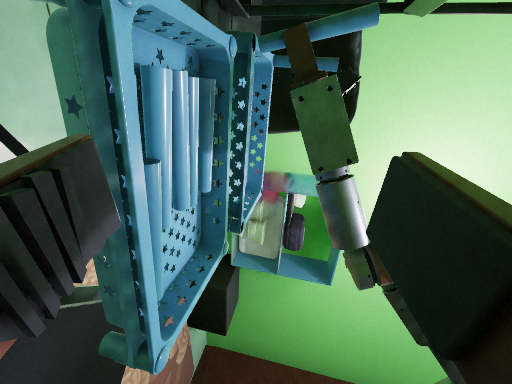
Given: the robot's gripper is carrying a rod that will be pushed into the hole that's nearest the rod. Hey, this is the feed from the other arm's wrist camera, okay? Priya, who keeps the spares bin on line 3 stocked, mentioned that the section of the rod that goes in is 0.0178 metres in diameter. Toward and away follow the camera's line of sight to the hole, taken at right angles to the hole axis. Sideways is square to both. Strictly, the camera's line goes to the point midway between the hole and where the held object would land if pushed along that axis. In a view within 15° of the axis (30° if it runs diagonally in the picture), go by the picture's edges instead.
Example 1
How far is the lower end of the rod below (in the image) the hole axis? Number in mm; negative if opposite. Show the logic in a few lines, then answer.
Leading end at [259, 45], hole at [254, 42]
Gap along the axis ≈ 7.0 mm
Pushed straight in, it lands at [253, 45]
Its miss has a component of 2.7 px down in the image
Scale that way ≈ 0.97 px/mm
Offset = 2.7 / 0.97 = 2.8 mm
Final answer: 2.8
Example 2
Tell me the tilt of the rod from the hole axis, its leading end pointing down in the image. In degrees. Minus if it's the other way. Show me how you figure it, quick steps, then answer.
Leading end at [259, 45]
50 mm back along its center line: [301, 34]
If it were straight, that would be at [300, 47]
The difference has a component of 13.3 px up in the image
At about 1.02 px/mm, that's 13.3 / 1.02 = 13.0 mm
Its back end leans asin(13.0 / 50) = 15° that way, so its leading end points down in the image
Final answer: 15
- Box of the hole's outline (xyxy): [252, 33, 255, 51]
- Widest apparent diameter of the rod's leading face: 17 px
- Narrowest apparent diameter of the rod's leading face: 2 px
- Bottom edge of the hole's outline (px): [253, 51]
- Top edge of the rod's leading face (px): [257, 37]
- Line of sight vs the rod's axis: 83 degrees
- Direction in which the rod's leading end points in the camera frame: [-0.97, 0.12, 0.22]
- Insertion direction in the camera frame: [-0.98, -0.15, 0.17]
